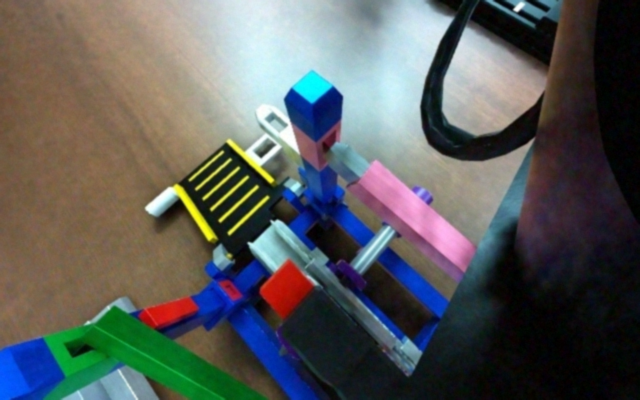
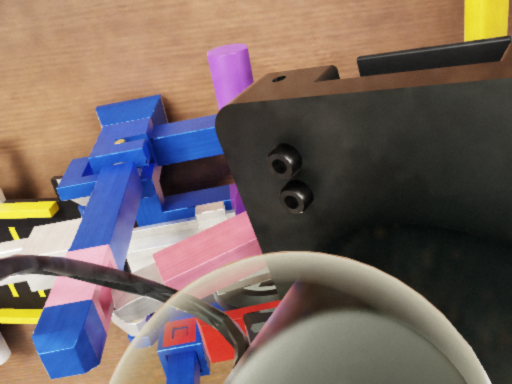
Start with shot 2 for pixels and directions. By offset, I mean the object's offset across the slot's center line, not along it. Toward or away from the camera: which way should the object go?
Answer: Away from the camera

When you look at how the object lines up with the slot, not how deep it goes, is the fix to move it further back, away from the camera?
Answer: Yes

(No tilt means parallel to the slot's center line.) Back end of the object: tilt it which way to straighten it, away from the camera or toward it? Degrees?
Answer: Toward the camera, 10°

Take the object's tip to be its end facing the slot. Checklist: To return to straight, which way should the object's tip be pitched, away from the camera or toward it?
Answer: The tip should be pitched 10° away from the camera.

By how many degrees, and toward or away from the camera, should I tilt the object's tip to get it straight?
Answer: 10 degrees, away from the camera.

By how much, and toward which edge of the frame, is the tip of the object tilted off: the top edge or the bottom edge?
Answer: 15° toward the bottom edge

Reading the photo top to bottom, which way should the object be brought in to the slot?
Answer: Toward the top

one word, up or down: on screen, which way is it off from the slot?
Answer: down

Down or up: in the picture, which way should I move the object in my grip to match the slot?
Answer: up
